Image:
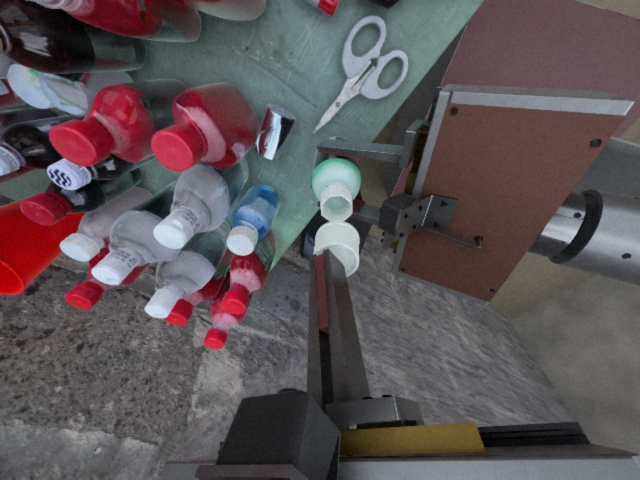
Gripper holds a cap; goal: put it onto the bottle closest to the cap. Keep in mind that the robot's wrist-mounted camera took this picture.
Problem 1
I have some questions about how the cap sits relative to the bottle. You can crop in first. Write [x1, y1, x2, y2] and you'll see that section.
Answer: [280, 180, 390, 290]
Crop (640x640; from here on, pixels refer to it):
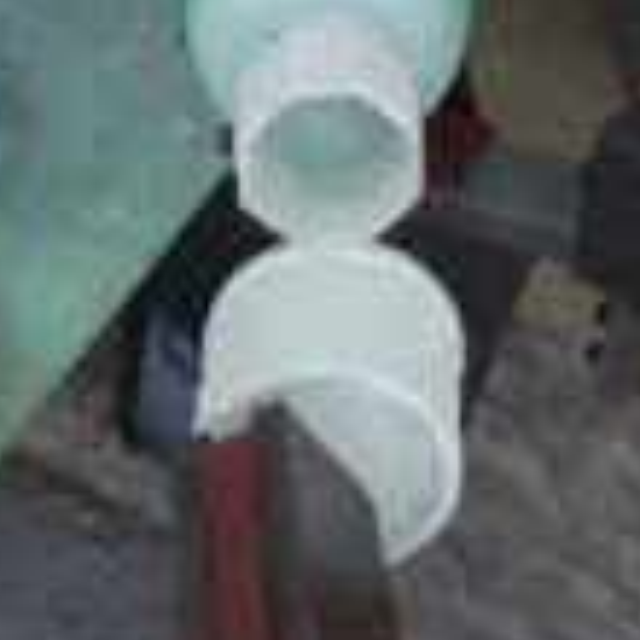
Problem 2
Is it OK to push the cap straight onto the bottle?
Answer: Not yet. Tilt the cap's back end 3 degrees to the right and 4 degrees further from the camera, pivoting on its leading end. Shift the cap 11.1 mm nearer to the camera. Then push it straight on.
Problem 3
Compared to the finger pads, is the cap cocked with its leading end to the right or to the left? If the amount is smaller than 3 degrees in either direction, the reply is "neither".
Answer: neither
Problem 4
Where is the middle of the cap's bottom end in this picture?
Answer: [333, 341]
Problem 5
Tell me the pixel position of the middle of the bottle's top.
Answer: [328, 168]
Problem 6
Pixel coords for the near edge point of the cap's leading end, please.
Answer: [332, 230]
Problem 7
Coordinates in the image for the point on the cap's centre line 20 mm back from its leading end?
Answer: [326, 443]
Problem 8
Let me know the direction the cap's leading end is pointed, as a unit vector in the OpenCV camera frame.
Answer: [0.10, -0.57, 0.82]
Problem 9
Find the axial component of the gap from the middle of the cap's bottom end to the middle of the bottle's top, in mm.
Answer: 22.5 mm
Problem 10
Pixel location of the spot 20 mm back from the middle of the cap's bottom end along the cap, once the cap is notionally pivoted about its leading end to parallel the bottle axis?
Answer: [335, 452]
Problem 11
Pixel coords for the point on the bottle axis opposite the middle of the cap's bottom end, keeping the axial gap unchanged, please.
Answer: [330, 267]
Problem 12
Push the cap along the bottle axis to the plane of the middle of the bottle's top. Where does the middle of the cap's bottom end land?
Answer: [331, 239]
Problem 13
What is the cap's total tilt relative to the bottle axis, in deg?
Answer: 5 degrees
